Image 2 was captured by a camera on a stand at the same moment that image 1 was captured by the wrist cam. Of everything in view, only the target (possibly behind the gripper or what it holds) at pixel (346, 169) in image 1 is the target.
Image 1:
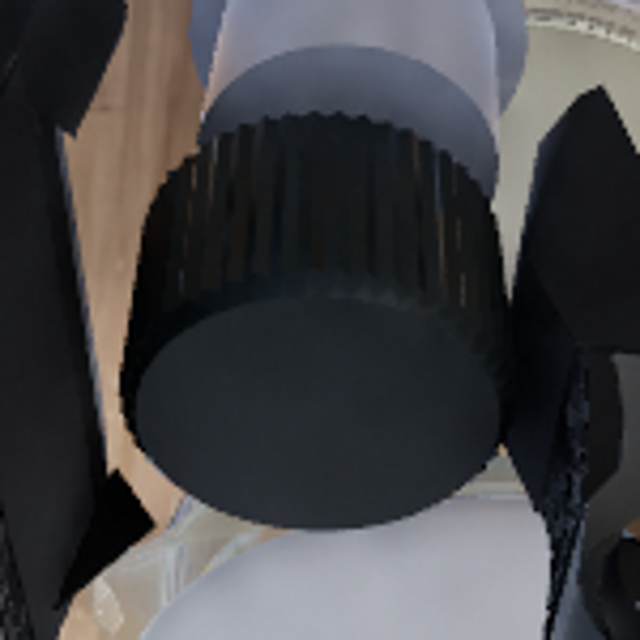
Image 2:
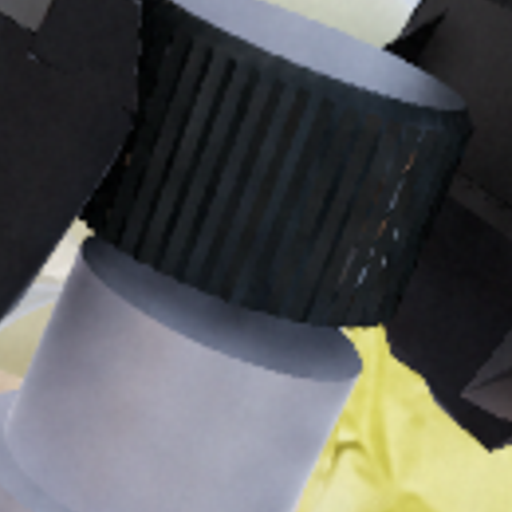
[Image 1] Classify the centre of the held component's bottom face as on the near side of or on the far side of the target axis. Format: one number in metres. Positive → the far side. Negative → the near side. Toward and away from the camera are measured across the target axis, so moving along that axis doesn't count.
+0.0072

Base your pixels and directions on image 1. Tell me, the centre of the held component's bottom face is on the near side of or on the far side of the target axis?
far side

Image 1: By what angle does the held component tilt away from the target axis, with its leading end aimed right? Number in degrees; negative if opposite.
-3

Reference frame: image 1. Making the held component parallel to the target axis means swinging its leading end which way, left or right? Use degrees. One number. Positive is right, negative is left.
+3

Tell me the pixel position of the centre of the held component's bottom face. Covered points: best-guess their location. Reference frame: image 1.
(320, 251)

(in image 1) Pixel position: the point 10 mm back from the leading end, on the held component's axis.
(318, 335)

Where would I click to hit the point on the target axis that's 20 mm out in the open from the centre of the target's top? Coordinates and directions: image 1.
(330, 339)

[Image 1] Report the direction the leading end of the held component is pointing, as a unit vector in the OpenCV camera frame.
[0.03, -0.69, 0.72]

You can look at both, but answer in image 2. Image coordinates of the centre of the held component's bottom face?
(231, 247)

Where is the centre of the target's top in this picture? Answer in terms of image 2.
(224, 303)

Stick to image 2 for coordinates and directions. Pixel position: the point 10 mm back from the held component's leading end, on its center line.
(271, 144)

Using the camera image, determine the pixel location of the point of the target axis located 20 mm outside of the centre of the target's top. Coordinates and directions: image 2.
(322, 89)

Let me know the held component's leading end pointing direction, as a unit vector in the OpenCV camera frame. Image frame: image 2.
[-0.37, 0.88, 0.30]

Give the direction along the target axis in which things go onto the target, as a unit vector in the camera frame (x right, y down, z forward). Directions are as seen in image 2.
[-0.42, 0.86, 0.27]

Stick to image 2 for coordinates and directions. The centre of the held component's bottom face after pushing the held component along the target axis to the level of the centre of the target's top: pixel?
(218, 275)

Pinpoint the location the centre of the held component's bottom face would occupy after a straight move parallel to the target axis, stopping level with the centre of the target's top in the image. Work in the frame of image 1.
(323, 230)
